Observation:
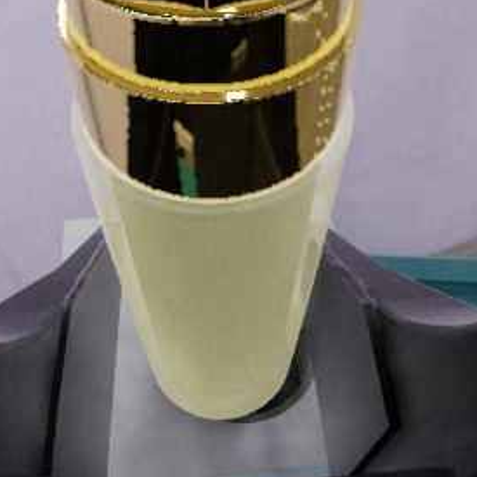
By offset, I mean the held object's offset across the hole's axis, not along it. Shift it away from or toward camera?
Away
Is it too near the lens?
Yes
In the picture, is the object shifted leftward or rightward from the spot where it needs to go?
It's shifted leftward.
